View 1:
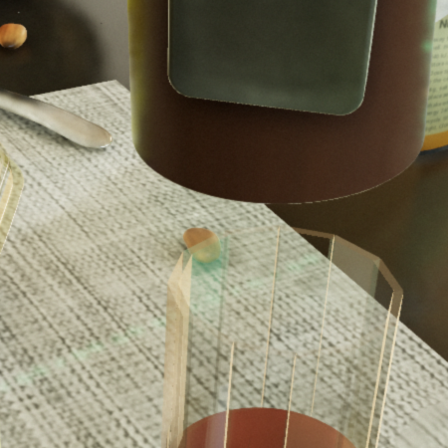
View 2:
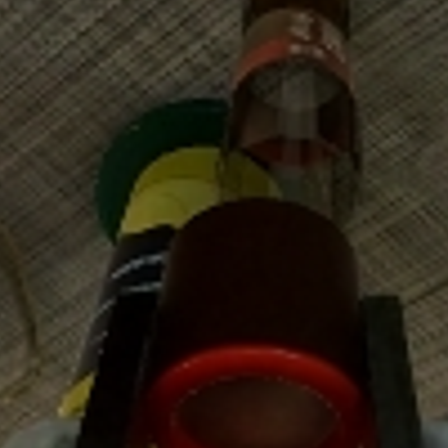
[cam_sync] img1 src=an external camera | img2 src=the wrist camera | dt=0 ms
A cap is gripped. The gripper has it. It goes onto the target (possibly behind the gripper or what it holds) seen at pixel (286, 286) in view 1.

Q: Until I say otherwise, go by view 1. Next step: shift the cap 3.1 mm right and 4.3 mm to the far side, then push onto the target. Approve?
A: Not yet. That move goes the wrong way. Tilt the cap's rear end 4.5° right, pivoting on its leading end. Shift the cap 3.1 mm right and 4.3 mm to the near side. Then guide it straight on.
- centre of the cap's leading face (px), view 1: (278, 131)
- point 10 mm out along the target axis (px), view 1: (292, 225)
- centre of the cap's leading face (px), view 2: (262, 271)
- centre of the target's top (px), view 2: (287, 195)
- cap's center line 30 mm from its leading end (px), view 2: (254, 395)
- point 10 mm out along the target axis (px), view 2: (285, 222)
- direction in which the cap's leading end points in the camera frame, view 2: [0.01, -0.59, 0.81]
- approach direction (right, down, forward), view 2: [0.03, -0.53, 0.85]
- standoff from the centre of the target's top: 21.7 mm
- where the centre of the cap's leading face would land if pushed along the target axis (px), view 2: (268, 206)
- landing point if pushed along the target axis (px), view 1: (265, 267)
